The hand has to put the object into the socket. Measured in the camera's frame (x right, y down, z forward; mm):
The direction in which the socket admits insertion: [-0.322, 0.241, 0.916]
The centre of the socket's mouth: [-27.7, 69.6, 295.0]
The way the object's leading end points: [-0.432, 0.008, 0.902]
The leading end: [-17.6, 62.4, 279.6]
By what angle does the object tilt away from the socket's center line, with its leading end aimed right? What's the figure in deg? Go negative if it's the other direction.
-7
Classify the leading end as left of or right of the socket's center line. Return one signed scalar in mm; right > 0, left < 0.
4
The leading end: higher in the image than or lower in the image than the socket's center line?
higher
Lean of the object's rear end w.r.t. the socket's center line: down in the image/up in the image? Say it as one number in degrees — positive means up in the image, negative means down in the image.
-13
